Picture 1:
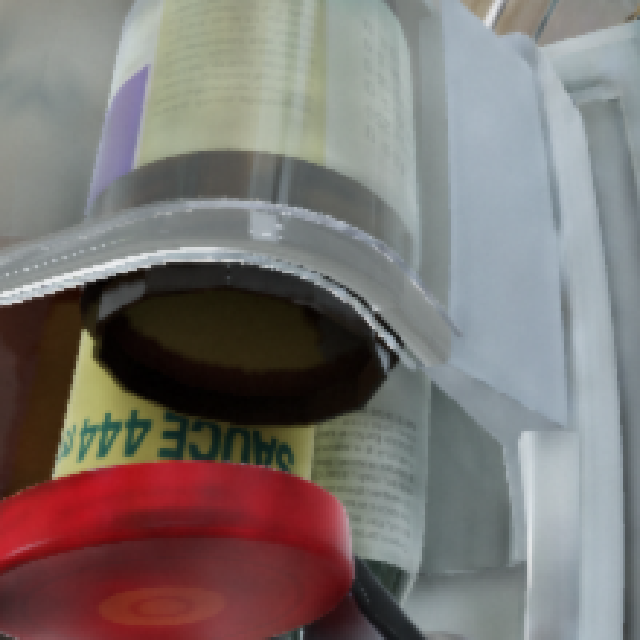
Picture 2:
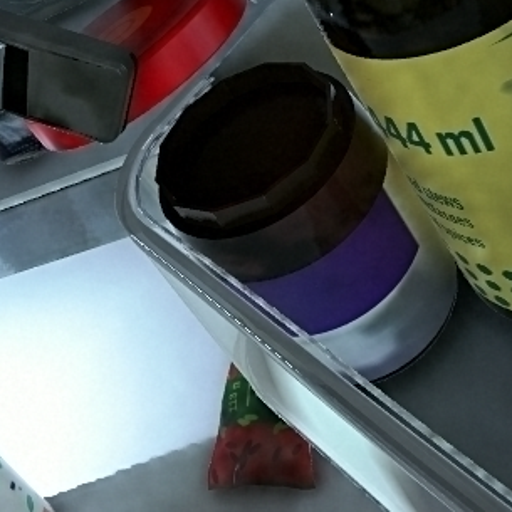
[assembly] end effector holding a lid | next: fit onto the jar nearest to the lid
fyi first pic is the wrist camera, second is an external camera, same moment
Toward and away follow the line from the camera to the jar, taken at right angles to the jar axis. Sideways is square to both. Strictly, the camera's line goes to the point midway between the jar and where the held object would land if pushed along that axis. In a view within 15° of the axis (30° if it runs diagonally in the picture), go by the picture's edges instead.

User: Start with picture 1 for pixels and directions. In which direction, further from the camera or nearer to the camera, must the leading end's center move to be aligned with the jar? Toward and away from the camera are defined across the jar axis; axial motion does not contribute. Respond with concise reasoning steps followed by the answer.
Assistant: Picture 1: leading end at [159, 545], jar at [237, 368]
Picture 2: leading end at [143, 65], jar at [240, 131]
Let g be the gap along the axis, d the offset away from picture 1's camera, and s the offset to the right in picture 1
s ≈ -9.5 mm
In picture 1 it looks 30.9 mm out along the axis: 0.9 g + 0.45 d + 0.01 s = 30.9
In picture 2 it looks -10.9 mm across the axis (right is positive): 0.96 d + 0.29 s = -10.9
Solving: g = 38.7 mm, d = -8.5 mm
Answer: further
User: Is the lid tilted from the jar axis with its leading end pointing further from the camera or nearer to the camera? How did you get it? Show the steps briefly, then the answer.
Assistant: If it were straight, the lid would be seen about 75° from end-on
It's seen about 68° from end-on
Its tail end leans 75 - 68 = 7° nearer to the camera, so its leading end points further from the camera
Answer: further
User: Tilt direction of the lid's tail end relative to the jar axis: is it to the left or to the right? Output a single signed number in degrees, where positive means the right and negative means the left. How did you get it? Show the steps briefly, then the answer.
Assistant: Leading end at [159, 545]
10 mm back along its center line: [161, 601]
If it were straight, that would be at [149, 602]
The difference has a component of 12.1 px to the right
At about 6.04 px/mm, that's 12.1 / 6.04 = 2.0 mm
Its tail end leans asin(2.0 / 10) = 12° that way, so its leading end points to the left
Answer: 12
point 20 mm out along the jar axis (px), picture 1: [225, 466]
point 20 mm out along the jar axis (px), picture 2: [206, 82]
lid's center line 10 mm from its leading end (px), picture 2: [120, 35]
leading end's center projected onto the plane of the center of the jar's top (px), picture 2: [215, 165]
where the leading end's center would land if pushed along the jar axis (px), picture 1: [189, 341]
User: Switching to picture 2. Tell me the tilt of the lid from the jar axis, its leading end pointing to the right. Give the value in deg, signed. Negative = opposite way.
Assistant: 2
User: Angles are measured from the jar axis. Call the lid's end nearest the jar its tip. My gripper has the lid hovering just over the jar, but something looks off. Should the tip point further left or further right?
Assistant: Further left.
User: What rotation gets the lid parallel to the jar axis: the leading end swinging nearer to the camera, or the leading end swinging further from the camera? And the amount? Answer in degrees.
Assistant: further, 13 degrees
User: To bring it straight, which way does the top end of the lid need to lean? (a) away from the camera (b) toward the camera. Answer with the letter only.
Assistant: b
